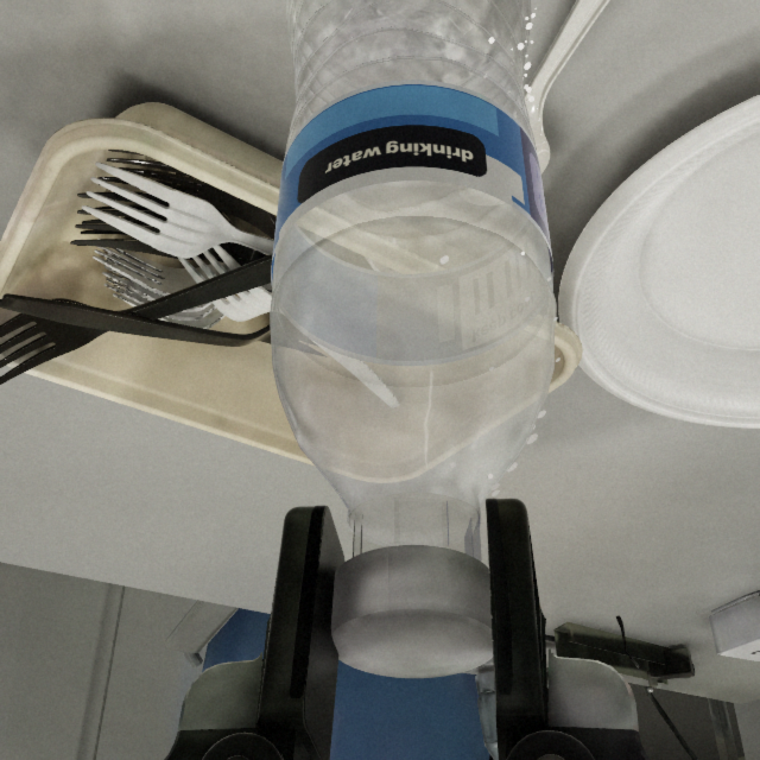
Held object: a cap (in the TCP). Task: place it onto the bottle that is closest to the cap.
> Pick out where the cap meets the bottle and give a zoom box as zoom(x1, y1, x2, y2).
zoom(250, 480, 530, 760)
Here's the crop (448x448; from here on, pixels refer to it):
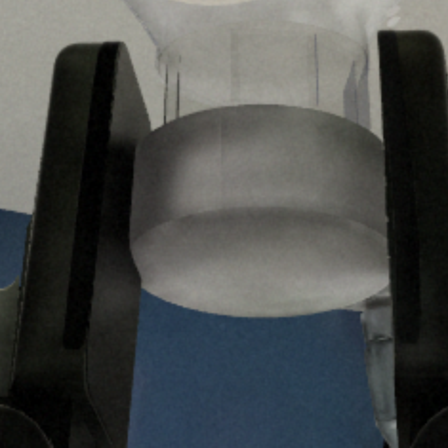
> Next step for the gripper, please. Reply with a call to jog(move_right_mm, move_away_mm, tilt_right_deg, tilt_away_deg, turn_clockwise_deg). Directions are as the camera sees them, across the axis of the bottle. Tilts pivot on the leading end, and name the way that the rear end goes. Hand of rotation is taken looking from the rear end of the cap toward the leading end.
jog(0.2, 0.2, 0, 6, 0)
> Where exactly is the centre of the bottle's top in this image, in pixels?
[263, 140]
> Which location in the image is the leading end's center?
[261, 165]
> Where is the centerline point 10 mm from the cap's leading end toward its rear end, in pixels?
[262, 251]
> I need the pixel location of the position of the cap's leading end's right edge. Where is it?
[394, 165]
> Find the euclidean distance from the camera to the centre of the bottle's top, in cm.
15.8 cm
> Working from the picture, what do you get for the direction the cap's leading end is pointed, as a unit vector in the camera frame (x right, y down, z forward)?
[0.02, -0.77, 0.64]
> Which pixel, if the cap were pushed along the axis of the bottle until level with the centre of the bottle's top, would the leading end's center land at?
[260, 139]
